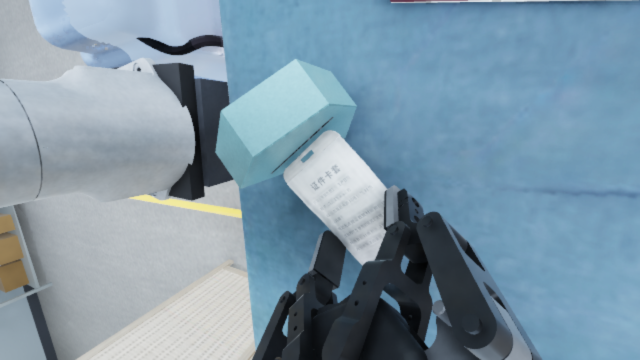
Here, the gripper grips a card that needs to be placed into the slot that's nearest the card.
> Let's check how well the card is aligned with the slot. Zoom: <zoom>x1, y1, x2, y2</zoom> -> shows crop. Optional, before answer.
<zoom>190, 50, 440, 300</zoom>
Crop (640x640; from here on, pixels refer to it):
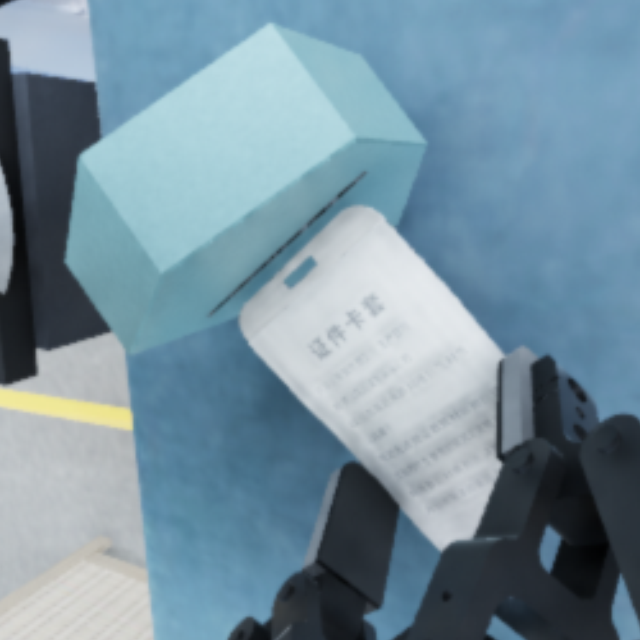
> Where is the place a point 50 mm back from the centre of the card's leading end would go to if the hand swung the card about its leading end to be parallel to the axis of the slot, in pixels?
(398, 413)
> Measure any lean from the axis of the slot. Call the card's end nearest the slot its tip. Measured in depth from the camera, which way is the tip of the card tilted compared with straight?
Toward the camera
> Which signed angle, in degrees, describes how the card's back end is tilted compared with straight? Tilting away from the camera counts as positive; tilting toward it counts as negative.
+8°
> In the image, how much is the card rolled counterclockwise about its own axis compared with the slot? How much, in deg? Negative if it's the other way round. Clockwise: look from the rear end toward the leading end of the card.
4
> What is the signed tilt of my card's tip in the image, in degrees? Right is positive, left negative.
-7°
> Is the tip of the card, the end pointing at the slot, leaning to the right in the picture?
No
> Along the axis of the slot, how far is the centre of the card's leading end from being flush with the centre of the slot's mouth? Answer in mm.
4 mm
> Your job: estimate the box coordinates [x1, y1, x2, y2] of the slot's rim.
[214, 178, 358, 311]
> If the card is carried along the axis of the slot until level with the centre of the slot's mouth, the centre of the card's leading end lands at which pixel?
(280, 249)
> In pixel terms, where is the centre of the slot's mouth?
(280, 249)
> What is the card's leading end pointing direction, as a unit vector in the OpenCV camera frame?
[-0.67, -0.74, -0.06]
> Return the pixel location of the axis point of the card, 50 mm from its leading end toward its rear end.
(413, 397)
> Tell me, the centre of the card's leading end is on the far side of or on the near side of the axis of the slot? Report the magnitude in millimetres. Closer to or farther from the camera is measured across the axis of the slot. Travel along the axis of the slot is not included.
Can't tell exactly from this view: somewhere between 7 mm to the near side and 6 mm to the far side. I'd look again from closer, or from another side.
